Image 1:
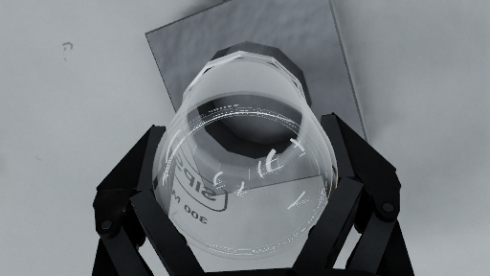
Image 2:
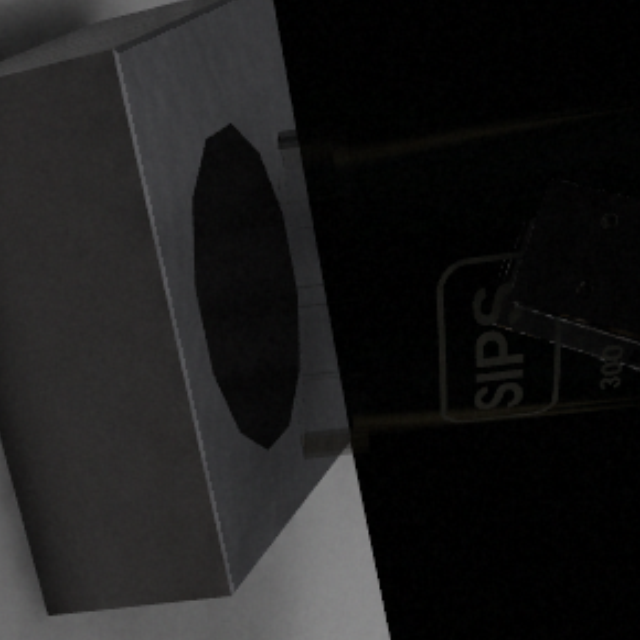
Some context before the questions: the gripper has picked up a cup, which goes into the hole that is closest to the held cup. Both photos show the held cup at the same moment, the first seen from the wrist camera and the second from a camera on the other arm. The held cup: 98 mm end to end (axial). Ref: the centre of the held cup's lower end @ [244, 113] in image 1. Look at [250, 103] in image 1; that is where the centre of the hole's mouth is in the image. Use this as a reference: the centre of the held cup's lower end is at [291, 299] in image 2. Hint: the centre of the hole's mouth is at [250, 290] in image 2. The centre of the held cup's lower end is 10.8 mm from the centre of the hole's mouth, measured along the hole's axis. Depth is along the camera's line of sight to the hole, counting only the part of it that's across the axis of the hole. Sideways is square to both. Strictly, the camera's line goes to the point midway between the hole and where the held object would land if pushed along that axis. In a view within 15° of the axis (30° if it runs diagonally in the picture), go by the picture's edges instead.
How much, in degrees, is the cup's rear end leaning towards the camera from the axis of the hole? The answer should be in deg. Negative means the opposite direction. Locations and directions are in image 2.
-16
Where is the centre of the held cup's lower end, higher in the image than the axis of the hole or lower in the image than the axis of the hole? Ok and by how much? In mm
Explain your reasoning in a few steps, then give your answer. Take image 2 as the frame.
Leading end at [291, 299], hole at [250, 290]
Gap along the axis ≈ 10.8 mm
Pushed straight in, it lands at [250, 306]
Its miss has a component of 16.0 px toward the bottom of the picture
Scale that way ≈ 4.23 px/mm
Offset = 16.0 / 4.23 = 3.8 mm
Answer: Lower, 3.8 mm
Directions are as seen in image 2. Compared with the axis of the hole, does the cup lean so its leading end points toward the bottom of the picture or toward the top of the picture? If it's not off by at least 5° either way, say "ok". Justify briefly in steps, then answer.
Leading end at [291, 299]
50 mm back along its center line: [498, 272]
If it were straight, that would be at [494, 263]
The difference has a component of 10.6 px toward the bottom of the picture
At about 4.42 px/mm, that's 10.6 / 4.42 = 2.4 mm
Its rear end leans asin(2.4 / 50) = 3° that way, so its leading end points toward the top of the picture
Answer: ok
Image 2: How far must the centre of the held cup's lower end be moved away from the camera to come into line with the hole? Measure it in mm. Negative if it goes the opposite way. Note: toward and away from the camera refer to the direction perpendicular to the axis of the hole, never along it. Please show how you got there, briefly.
Image 2: leading end at [291, 299], hole at [250, 290]
Image 1: leading end at [244, 113], hole at [250, 103]
Let g be the gap along the axis, d the offset away from image 2's camera, and s the offset downward in image 2
s ≈ 3.8 mm
In image 2 it looks 9.7 mm out along the axis: 0.95 g + 0.32 d = 9.7
In image 1 it looks 7.2 mm out along the axis: 0.35 g - 0.75 d + 0.56 s = 7.2
Solving: g = 10.8 mm, d = -1.7 mm
Answer: 1.7
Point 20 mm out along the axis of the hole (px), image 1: [242, 111]
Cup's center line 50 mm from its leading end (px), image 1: [244, 142]
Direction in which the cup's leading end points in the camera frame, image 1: [0.00, -0.35, 0.94]
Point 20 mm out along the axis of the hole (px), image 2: [327, 276]
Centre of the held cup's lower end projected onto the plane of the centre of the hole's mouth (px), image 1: [249, 109]
